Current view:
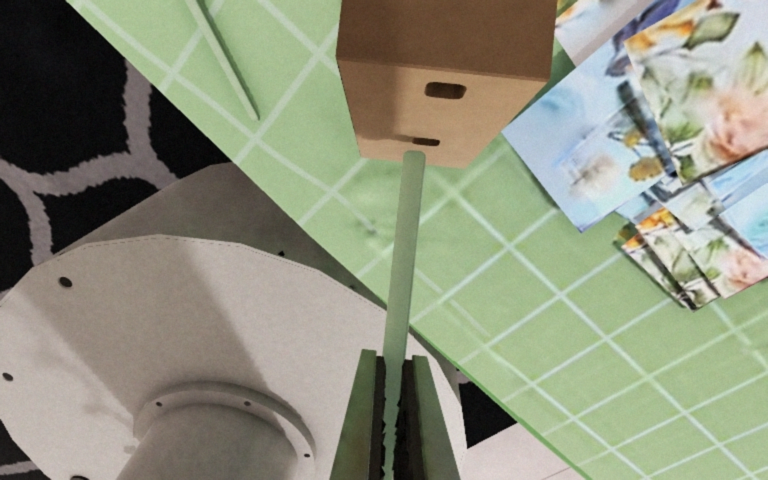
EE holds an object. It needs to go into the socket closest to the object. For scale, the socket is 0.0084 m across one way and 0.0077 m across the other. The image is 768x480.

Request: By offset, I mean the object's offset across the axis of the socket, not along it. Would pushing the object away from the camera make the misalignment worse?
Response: No

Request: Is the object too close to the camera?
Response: Yes.

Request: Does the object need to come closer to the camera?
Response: No.

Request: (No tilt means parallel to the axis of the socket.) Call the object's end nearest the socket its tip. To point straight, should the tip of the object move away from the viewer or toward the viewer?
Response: toward

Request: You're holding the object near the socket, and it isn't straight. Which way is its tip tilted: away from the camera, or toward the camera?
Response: away

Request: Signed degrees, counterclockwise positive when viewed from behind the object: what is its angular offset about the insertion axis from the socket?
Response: +9.5

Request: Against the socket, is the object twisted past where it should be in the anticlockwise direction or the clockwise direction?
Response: anticlockwise

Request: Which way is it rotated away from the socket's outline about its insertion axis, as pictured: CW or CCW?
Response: CCW

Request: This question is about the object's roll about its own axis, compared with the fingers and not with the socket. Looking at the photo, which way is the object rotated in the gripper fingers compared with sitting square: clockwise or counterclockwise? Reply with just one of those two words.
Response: counterclockwise

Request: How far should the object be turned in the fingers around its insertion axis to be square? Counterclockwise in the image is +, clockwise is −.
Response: -10.4°

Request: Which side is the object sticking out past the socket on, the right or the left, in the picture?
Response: left

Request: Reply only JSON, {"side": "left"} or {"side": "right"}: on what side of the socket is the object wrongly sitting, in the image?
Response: {"side": "left"}

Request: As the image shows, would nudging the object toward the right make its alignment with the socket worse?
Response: No
